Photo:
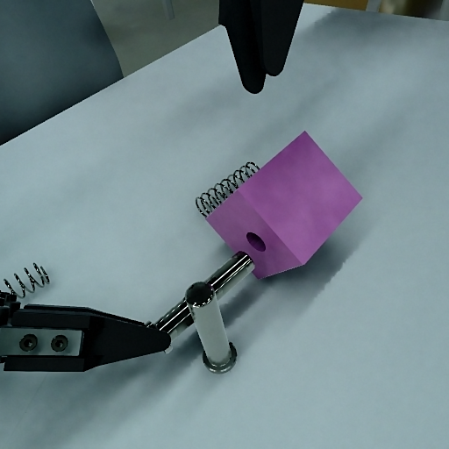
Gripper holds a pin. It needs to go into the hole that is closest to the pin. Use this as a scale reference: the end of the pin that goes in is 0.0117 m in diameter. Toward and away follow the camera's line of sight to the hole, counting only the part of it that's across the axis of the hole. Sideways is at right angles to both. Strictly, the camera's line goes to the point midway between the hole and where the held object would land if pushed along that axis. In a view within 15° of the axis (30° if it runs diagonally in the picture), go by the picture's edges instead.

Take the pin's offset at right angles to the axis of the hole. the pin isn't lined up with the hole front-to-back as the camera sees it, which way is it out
back, away from the camera
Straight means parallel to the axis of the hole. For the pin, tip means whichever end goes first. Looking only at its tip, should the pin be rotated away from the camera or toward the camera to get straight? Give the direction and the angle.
Away from the camera, 5°
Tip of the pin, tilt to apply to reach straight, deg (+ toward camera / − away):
-5°
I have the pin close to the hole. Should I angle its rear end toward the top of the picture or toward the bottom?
Bottom
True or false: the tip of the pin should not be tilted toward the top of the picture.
False
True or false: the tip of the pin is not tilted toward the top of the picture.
True
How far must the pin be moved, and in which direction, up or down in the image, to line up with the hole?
3.1 mm up
